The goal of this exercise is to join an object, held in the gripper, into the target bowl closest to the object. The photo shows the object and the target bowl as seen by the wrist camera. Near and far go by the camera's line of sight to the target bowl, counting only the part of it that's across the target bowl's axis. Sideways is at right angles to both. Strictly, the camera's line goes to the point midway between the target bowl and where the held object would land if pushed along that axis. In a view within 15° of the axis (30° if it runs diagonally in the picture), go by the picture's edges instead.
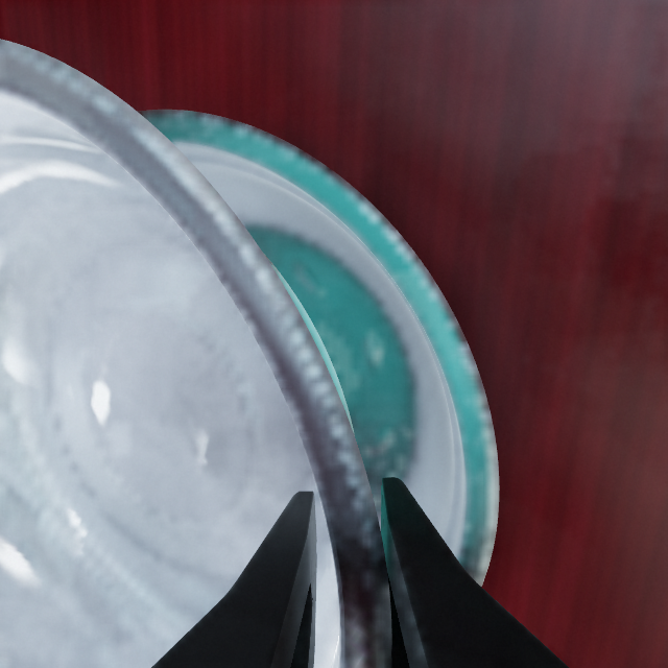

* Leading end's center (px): [164, 415]
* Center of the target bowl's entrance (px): [183, 439]
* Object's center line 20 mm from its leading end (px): [106, 444]
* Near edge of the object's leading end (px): [294, 331]
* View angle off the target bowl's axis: 47.3°
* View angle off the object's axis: 50.1°
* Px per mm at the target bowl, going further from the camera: 2.3
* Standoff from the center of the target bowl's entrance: 13.4 mm
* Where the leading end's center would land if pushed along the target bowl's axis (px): [195, 397]
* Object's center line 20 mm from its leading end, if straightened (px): [110, 446]
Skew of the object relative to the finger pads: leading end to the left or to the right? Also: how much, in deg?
28.4° right
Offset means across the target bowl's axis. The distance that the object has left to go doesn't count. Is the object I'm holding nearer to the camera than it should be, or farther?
It's nearer than it should be.
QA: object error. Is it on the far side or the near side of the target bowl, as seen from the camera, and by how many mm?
Near side, 13.4 mm
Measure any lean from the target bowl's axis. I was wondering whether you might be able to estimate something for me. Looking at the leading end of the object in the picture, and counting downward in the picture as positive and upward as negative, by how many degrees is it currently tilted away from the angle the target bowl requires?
+2.7°
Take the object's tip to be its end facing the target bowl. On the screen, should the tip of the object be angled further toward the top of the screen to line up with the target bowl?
Yes
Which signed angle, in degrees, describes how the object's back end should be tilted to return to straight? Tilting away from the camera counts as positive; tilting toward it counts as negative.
-2.3°
